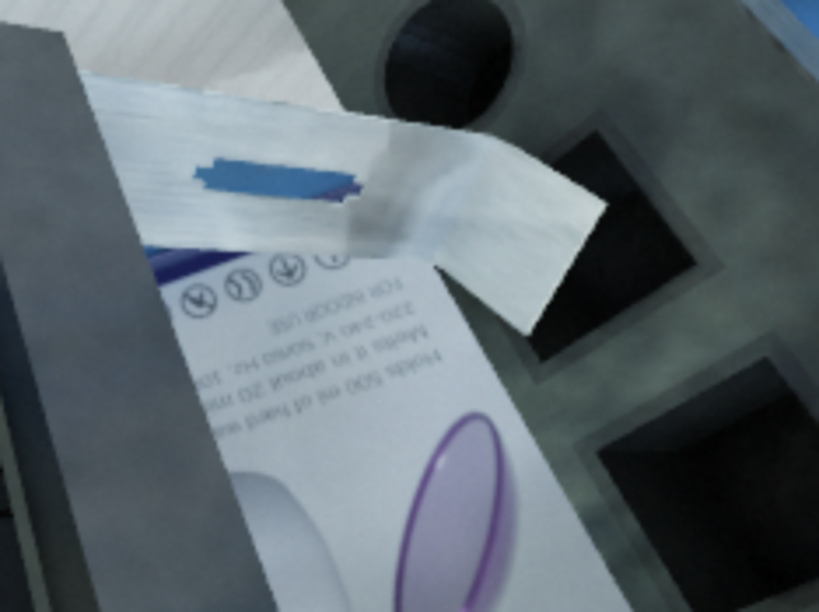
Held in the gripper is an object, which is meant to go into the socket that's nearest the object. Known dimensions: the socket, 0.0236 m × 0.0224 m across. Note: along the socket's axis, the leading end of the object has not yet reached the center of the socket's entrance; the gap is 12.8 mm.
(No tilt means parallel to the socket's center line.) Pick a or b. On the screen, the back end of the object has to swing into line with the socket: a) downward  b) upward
b
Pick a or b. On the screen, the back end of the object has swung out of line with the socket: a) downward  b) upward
a
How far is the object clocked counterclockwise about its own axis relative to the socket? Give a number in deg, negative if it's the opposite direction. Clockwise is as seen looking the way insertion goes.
21
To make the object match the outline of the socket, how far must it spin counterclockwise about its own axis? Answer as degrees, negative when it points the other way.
-21
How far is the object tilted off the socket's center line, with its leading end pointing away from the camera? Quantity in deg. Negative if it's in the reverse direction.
-5
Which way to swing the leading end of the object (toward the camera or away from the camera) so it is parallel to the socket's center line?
away
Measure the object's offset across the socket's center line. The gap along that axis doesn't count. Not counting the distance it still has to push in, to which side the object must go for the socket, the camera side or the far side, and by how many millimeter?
To the camera side, 0.8 mm.
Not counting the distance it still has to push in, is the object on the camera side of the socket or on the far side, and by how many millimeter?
On the far side, 0.8 mm.
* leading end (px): [513, 233]
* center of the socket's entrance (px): [568, 247]
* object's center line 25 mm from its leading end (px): [373, 222]
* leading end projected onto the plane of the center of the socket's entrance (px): [563, 246]
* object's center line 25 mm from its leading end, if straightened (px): [394, 204]
